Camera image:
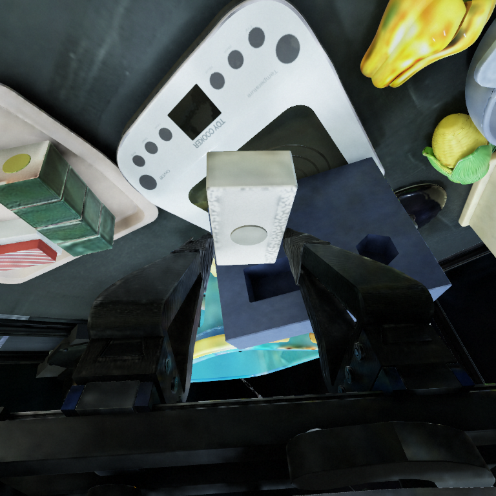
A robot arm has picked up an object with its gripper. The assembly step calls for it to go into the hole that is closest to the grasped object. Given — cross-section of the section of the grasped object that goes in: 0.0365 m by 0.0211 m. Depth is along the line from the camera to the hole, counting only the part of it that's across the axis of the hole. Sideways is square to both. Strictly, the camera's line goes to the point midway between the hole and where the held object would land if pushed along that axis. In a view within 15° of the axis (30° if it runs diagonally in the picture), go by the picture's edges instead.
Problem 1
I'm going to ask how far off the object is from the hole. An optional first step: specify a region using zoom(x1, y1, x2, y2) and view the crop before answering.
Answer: zoom(150, 140, 360, 350)
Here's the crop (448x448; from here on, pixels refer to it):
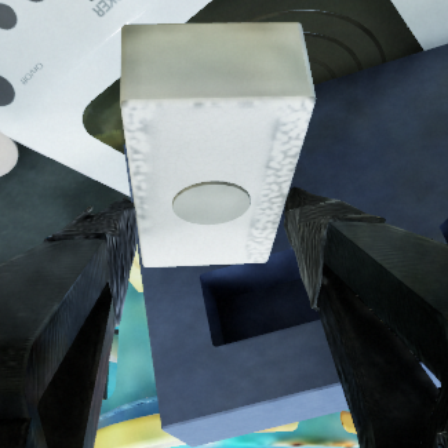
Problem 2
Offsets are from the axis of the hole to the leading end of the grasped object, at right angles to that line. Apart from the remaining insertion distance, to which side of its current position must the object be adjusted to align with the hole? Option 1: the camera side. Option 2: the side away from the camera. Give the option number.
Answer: 1
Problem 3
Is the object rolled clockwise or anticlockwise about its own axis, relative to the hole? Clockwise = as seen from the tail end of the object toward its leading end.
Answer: Clockwise
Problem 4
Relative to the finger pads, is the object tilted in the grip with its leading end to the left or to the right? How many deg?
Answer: Left, 1 degree
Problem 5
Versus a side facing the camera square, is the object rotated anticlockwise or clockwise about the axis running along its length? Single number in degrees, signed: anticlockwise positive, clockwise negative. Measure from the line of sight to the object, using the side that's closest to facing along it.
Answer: 7
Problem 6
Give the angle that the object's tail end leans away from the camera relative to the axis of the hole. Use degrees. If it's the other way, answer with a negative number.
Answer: -6
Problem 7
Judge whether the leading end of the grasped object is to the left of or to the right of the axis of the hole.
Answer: Left
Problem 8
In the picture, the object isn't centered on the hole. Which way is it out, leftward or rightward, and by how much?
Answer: Leftward, 10.1 mm
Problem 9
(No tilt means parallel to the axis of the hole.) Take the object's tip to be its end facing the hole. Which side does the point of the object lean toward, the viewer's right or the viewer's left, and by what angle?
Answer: The viewer's left, 15°
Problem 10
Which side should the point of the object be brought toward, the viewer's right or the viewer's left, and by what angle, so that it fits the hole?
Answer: The viewer's right, 15°
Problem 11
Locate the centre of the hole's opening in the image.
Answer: [267, 293]
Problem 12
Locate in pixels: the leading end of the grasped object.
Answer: [203, 234]
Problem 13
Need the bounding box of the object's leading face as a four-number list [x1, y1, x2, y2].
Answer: [142, 202, 268, 268]
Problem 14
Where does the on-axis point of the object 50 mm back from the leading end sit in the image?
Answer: [211, 128]
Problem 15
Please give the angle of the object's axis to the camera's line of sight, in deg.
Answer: 28 degrees
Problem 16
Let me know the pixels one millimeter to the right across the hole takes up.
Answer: 3.1
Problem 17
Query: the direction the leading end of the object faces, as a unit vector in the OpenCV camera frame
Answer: [-0.04, 0.48, 0.88]
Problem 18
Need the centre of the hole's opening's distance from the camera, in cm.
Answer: 18.8 cm
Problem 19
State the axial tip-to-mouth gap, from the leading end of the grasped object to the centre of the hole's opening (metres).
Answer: 0.0246 m
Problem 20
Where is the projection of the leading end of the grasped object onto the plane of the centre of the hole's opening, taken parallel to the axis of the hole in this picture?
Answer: [221, 268]
